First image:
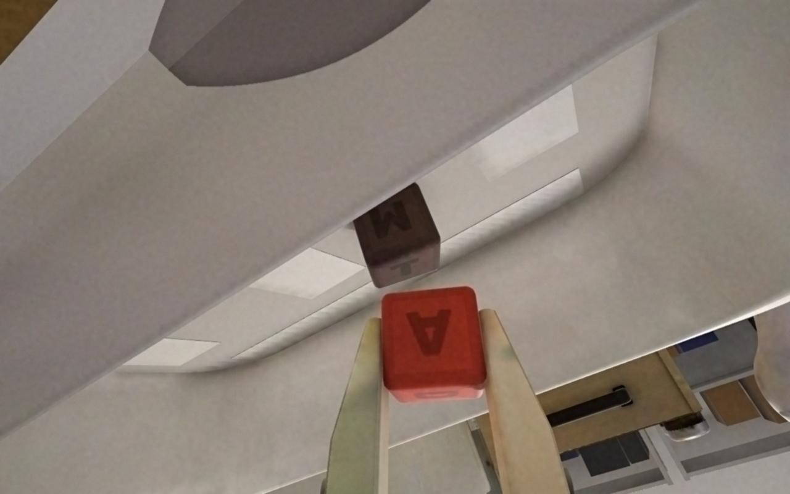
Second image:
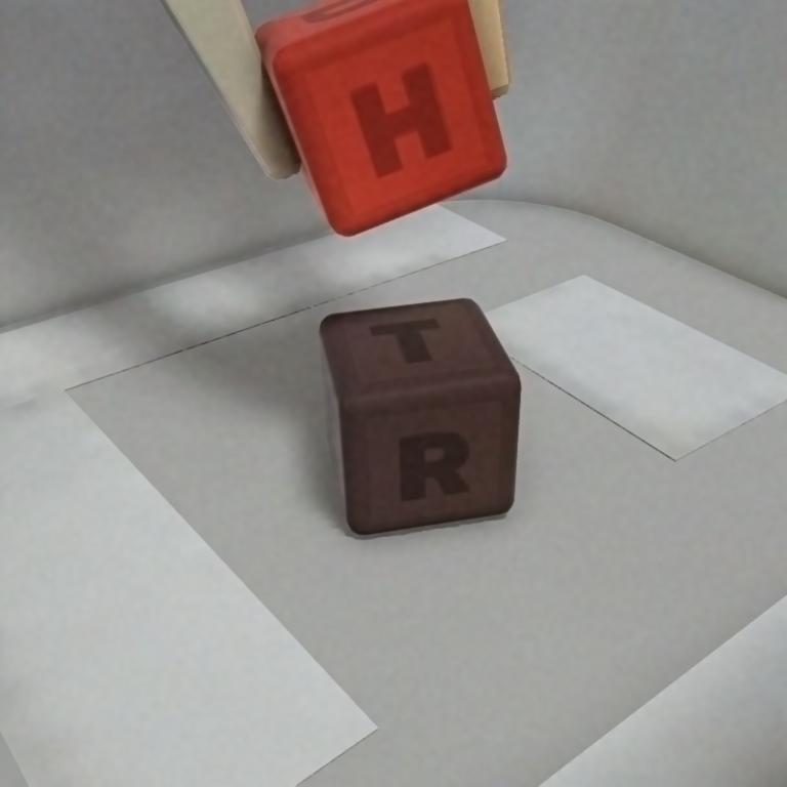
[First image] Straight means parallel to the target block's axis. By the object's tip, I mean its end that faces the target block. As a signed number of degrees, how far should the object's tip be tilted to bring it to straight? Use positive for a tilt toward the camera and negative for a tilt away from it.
+5°

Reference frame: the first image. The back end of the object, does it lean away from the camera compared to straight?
No

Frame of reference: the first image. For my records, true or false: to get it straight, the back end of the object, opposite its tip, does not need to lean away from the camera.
False

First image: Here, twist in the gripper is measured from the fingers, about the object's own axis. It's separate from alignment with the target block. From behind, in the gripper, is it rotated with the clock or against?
against

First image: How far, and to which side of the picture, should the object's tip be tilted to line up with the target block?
15° to the left

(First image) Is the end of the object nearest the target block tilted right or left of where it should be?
right

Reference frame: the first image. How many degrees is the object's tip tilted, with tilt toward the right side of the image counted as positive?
15°

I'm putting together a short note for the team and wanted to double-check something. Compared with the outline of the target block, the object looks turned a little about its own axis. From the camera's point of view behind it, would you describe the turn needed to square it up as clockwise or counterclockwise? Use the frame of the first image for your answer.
Clockwise

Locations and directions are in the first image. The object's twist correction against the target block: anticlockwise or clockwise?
The twist correction is clockwise.

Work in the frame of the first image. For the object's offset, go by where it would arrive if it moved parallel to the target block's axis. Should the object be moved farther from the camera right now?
Yes

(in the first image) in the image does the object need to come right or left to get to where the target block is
left

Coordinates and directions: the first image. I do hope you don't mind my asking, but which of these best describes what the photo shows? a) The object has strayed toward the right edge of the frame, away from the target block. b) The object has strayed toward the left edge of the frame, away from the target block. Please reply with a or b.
a
